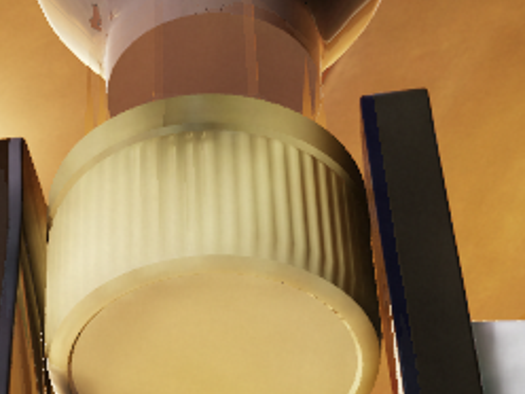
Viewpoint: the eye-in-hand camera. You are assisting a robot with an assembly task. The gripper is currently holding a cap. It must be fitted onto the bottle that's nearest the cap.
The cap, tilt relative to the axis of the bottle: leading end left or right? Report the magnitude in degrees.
0°

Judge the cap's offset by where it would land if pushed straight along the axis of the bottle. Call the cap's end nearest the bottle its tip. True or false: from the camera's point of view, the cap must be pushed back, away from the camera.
True

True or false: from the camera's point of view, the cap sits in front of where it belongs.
True

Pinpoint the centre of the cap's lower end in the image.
(207,215)

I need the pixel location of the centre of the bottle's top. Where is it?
(207,184)

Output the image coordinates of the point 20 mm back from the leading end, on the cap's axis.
(211,367)

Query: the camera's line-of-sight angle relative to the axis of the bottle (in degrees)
44°

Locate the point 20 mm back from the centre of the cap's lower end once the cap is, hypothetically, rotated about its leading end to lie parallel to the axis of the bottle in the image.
(211,366)

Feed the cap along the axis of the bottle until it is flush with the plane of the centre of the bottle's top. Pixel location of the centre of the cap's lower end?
(206,165)
